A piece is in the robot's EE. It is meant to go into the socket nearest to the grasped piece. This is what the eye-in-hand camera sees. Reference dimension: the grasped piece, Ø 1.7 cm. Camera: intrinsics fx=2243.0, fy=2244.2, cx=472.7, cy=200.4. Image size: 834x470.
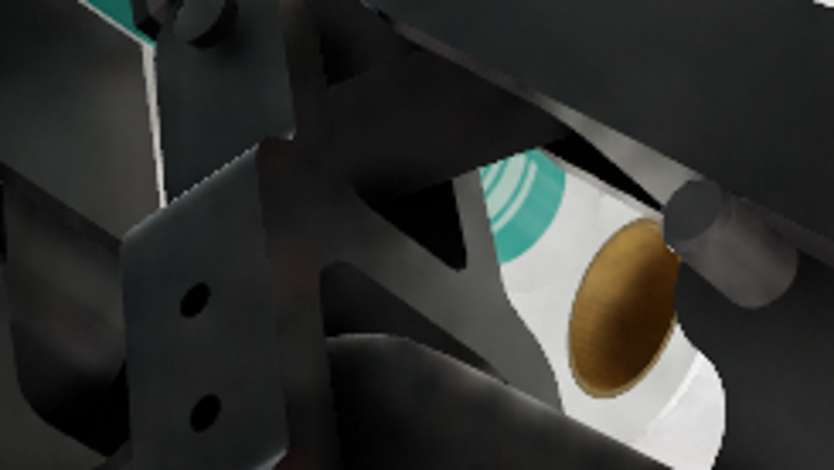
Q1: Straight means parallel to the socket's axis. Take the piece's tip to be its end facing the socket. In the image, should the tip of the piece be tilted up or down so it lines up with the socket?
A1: up
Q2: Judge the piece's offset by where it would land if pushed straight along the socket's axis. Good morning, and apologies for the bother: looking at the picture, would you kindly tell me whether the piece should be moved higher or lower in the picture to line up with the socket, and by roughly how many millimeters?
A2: Lower, by 5.1 mm
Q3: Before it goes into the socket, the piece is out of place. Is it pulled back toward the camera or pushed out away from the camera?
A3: Pushed out
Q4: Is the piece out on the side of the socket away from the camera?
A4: Yes
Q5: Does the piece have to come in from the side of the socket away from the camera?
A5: Yes
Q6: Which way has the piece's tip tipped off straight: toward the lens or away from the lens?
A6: Away from the lens, by 17°.
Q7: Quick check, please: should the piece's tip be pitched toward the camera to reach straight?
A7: Yes
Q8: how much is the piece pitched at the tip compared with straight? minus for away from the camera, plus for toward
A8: -17°
